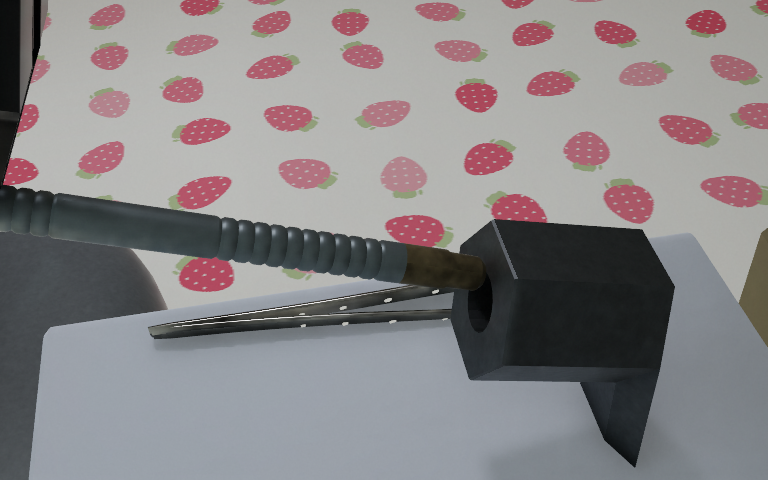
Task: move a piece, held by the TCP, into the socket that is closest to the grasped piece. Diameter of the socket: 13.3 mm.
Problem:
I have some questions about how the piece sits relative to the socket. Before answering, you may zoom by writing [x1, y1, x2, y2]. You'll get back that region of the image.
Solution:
[360, 200, 570, 410]
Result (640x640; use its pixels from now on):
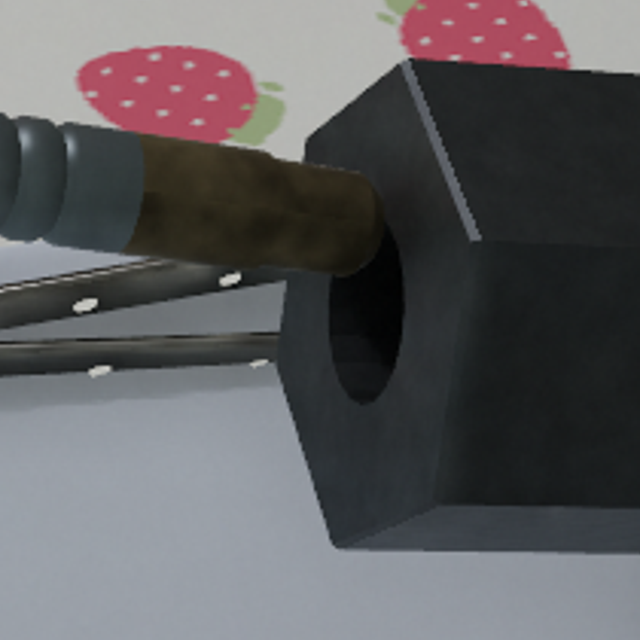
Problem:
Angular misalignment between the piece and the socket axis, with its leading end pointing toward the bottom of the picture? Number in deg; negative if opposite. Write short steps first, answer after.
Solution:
Leading end at [368, 226]
20 mm back along its center line: [92, 188]
If it were straight, that would be at [87, 212]
The difference has a component of 23.9 px toward the top of the picture
At about 15.21 px/mm, that's 23.9 / 15.21 = 1.6 mm
Its tail end leans asin(1.6 / 20) = 5° that way, so its leading end points toward the bottom of the picture
Answer: +5
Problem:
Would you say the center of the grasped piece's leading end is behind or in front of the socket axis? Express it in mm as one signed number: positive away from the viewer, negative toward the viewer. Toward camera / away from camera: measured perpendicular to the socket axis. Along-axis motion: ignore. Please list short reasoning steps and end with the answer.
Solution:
Leading end at [368, 226], socket at [365, 307]
Gap along the axis ≈ 1.4 mm
Pushed straight in, it lands at [387, 227]
Its miss has a component of 19.2 px toward the viewer
Scale that way ≈ 5.76 px/mm
Offset = 19.2 / 5.76 = 3.3 mm
Answer: -3.3
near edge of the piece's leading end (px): [391, 226]
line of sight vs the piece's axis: 65°
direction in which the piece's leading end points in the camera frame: [0.94, 0.14, 0.32]
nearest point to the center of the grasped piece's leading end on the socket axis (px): [345, 306]
